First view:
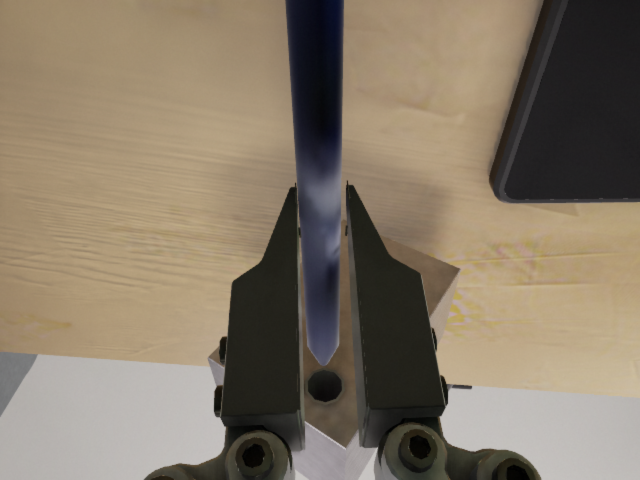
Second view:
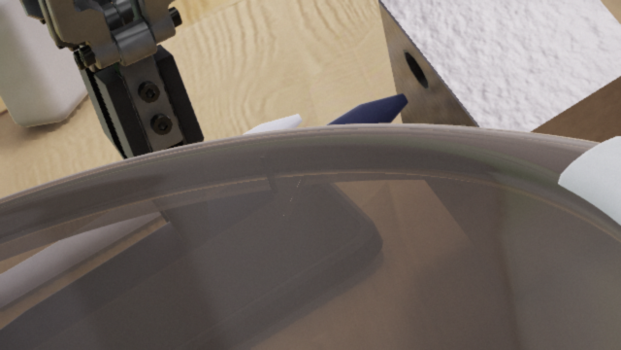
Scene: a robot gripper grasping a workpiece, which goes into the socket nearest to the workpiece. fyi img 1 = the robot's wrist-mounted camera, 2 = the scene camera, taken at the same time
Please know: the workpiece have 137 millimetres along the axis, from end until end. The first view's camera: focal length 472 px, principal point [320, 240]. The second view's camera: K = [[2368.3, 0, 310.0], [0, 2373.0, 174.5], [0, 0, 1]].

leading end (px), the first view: [323, 361]
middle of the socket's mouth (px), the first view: [324, 385]
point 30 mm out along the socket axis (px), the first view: [323, 336]
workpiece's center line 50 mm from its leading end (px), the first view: [321, 263]
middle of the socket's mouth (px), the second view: [416, 70]
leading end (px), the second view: [405, 98]
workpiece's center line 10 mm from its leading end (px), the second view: [376, 115]
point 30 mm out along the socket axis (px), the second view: [329, 123]
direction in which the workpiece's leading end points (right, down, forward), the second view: [0.84, -0.52, 0.15]
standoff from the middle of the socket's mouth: 6.7 mm
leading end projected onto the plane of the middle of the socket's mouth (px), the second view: [424, 86]
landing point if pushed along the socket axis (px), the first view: [323, 372]

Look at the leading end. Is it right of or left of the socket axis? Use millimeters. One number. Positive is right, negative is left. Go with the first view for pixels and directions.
-0.3

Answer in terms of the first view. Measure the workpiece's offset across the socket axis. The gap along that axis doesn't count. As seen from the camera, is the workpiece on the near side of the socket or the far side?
far

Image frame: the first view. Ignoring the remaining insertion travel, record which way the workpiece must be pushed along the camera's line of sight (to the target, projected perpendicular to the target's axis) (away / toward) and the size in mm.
Toward, 5.5 mm

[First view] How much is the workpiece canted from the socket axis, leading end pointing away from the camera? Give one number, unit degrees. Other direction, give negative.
0
